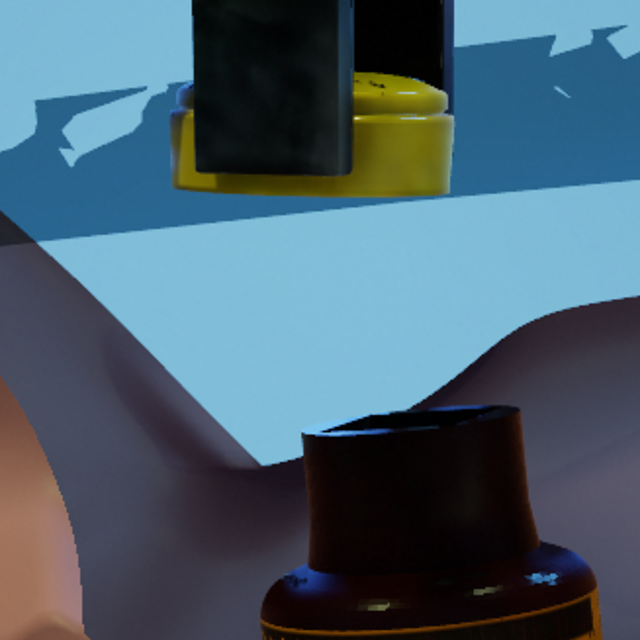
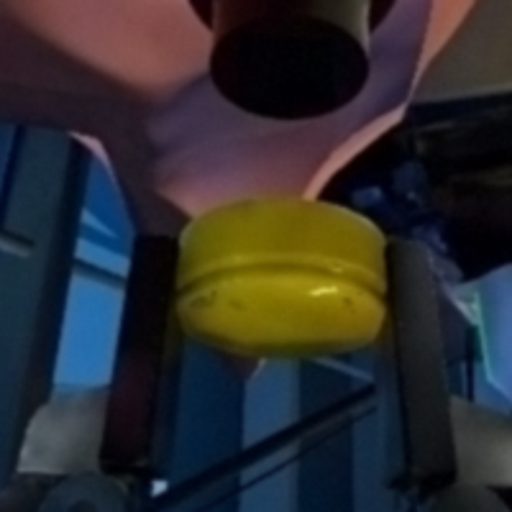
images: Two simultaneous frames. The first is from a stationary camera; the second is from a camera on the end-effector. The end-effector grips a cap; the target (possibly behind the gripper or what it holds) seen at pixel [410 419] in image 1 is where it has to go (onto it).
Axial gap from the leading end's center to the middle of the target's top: 34.2 mm
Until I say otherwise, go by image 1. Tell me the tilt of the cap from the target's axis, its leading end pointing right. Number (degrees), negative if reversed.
-6.9
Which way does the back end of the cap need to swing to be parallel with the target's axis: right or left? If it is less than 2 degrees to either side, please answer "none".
Left
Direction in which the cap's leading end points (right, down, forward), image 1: [-0.02, 0.99, 0.11]
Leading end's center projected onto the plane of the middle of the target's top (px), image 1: (334, 424)
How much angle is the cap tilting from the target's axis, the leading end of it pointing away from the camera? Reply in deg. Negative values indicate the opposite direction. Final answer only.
2.0
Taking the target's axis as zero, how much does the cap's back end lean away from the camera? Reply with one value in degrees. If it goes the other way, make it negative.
-2.0
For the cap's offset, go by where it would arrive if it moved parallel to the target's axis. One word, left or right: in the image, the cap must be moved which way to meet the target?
right
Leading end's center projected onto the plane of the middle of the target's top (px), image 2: (286, 109)
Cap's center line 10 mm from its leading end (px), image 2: (281, 302)
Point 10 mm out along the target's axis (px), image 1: (403, 350)
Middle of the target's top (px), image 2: (288, 73)
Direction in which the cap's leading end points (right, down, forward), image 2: [0.03, -0.86, 0.51]
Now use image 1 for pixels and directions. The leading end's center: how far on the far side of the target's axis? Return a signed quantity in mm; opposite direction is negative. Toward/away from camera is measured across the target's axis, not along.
4.2
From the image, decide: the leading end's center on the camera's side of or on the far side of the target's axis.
Far side
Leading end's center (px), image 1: (310, 189)
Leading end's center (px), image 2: (283, 255)
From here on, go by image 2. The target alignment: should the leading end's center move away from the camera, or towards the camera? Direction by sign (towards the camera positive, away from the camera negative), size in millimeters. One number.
11.8
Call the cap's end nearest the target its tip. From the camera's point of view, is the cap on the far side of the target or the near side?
The far side
